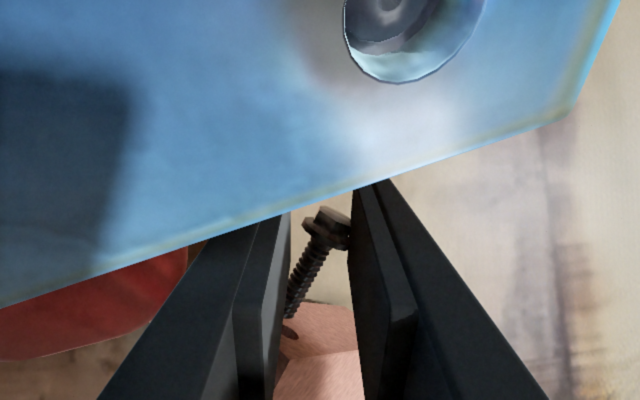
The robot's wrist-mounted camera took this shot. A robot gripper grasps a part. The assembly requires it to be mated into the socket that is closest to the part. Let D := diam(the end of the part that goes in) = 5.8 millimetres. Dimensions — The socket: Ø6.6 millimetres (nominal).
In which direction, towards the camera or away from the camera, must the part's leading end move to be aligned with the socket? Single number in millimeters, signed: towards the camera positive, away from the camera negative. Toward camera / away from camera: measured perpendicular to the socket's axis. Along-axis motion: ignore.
2
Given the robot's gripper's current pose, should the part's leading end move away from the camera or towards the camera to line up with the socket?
Towards
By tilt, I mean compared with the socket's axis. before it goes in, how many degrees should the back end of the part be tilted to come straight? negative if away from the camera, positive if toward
-12.9°
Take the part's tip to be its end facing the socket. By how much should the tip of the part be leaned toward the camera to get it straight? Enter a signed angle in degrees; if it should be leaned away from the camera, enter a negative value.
12.9°
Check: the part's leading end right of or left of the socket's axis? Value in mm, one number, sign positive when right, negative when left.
-3
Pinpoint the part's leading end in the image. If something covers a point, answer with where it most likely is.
(282, 312)
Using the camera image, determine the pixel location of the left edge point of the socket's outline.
(274, 324)
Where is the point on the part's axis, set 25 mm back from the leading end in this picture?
(330, 225)
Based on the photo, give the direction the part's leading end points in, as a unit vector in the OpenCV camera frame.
[-0.46, 0.86, 0.19]
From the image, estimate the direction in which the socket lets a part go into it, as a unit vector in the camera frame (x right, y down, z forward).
[-0.48, 0.88, -0.03]
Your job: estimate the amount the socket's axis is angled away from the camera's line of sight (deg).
70.6 deg
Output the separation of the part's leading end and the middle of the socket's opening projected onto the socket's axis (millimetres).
3 mm
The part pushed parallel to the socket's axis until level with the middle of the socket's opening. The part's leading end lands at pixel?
(277, 322)
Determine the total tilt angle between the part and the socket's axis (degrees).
12.9 deg
